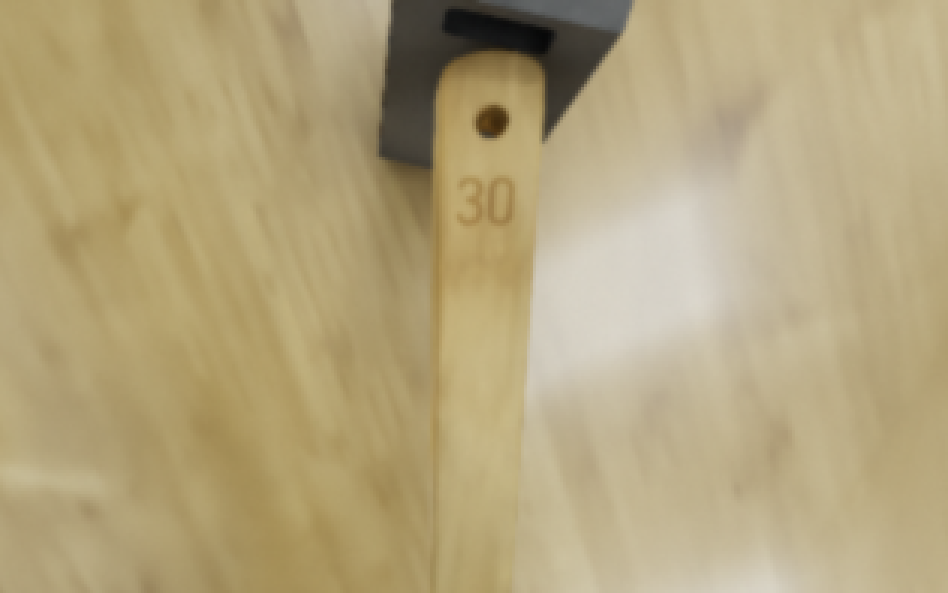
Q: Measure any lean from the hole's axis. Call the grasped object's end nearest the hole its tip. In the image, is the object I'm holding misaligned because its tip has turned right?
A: No
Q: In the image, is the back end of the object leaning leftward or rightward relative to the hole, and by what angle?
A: Rightward, 12.8°
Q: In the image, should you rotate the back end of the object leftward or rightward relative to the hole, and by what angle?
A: Leftward, 12.8°
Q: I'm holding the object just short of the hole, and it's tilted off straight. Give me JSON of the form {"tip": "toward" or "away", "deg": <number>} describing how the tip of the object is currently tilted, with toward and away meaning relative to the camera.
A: {"tip": "away", "deg": 12.2}
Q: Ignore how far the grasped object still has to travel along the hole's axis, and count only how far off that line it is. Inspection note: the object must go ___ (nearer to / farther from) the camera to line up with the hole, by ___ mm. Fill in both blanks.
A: Nearer to, 7 mm
